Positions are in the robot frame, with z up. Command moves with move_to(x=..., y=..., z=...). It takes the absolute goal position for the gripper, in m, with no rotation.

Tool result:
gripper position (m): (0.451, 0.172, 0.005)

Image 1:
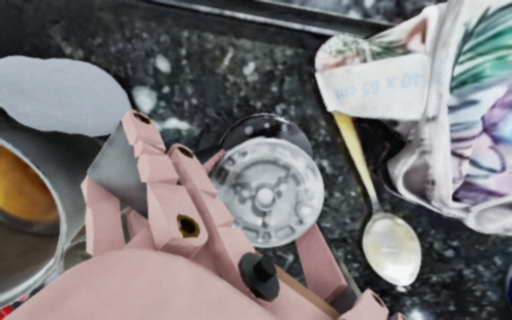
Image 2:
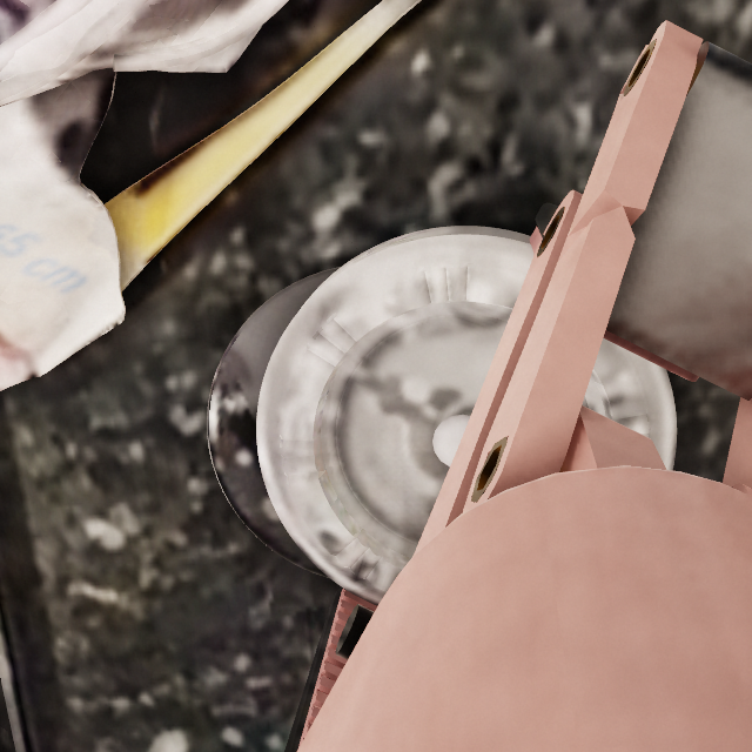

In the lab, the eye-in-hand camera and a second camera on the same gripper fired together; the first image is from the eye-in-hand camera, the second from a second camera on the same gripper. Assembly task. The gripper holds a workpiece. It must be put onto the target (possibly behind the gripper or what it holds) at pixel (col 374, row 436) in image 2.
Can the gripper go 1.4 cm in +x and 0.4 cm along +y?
move_to(x=0.465, y=0.176, z=0.005)
